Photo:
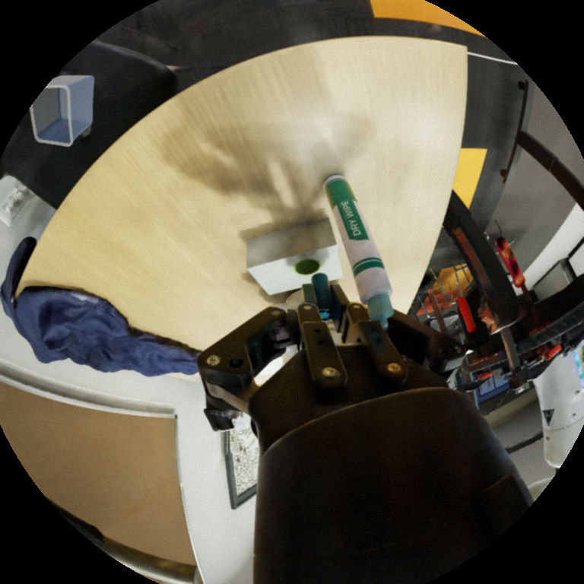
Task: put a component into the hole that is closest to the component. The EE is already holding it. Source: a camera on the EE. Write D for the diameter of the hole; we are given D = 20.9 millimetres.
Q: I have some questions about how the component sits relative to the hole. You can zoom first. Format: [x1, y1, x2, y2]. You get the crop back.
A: [280, 220, 380, 320]
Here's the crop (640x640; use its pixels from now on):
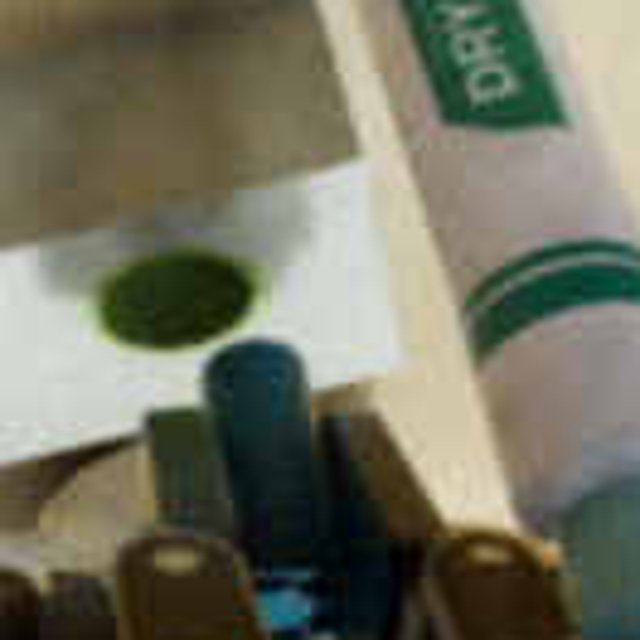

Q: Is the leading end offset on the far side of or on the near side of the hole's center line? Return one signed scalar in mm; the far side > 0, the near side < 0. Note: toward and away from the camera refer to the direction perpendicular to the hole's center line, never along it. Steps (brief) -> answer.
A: Leading end at [253, 372], hole at [176, 304]
Gap along the axis ≈ 11.1 mm
Pushed straight in, it lands at [240, 302]
Its miss has a component of 8.6 px to the far side
Scale that way ≈ 4.35 px/mm
Offset = 8.6 / 4.35 = 2.0 mm
Final answer: +2.0

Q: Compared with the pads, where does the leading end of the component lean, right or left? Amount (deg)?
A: 2 degrees right

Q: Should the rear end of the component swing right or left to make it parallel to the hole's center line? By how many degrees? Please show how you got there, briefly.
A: Leading end at [253, 372]
30 mm back along its center line: [269, 573]
If it were straight, that would be at [292, 584]
The difference has a component of 20.9 px left
At about 8.51 px/mm, that's 20.9 / 8.51 = 2.5 mm
Its rear end leans asin(2.5 / 30) = 5° that way, so its leading end points right
Final answer: 5 degrees right

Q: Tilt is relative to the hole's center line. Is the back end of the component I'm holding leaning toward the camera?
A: Yes.

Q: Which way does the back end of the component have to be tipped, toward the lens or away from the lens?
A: Away from the lens

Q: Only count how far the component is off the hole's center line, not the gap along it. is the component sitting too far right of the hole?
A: yes

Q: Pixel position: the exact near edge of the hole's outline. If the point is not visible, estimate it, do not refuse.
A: [166, 257]

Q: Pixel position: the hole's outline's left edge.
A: [98, 318]

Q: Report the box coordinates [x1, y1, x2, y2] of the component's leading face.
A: [200, 336, 307, 405]

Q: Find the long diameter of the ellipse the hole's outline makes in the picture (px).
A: 158

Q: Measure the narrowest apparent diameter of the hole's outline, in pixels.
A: 91

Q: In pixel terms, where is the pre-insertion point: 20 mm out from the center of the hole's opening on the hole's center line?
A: [197, 434]

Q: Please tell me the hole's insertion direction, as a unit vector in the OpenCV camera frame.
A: [-0.09, -0.87, 0.49]

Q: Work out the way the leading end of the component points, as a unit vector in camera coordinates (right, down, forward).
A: [0.01, -0.81, 0.58]

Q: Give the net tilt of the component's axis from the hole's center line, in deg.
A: 8
